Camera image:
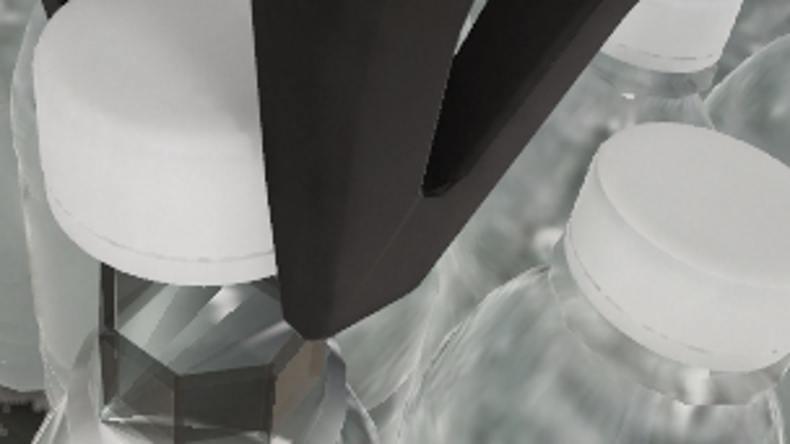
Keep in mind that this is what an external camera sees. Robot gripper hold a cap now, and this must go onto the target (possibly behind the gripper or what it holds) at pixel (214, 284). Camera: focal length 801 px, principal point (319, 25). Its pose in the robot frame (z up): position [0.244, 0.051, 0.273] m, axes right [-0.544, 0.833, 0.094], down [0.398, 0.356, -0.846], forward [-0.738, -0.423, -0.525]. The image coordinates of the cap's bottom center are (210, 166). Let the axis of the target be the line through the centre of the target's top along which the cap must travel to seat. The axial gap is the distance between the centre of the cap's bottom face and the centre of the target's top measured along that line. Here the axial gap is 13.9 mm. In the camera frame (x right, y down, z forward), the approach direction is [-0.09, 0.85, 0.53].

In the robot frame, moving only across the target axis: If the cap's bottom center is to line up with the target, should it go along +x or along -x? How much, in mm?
0.9 mm +x

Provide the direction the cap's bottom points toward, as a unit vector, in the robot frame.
[0.01, 0.02, -1.00]

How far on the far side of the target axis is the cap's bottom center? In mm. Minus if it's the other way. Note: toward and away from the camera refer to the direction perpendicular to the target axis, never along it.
1.7

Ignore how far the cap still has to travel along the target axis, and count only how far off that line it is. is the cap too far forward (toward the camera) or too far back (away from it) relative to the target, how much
too far back, 1.7 mm

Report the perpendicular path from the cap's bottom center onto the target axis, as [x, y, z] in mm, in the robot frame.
[0.9, 1.6, 0.0]

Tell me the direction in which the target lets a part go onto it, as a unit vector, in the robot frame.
[0.00, 0.00, -1.00]

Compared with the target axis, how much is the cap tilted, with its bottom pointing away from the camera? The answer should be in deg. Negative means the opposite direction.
-1

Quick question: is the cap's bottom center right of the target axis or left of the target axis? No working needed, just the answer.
left

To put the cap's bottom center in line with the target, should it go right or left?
right
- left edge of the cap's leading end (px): (49, 165)
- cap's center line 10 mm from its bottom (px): (212, 76)
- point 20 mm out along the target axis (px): (220, 126)
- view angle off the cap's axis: 49°
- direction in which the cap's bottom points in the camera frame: [-0.09, 0.86, 0.51]
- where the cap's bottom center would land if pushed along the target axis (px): (207, 270)
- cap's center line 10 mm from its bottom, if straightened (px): (213, 77)
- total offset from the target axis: 1.8 mm
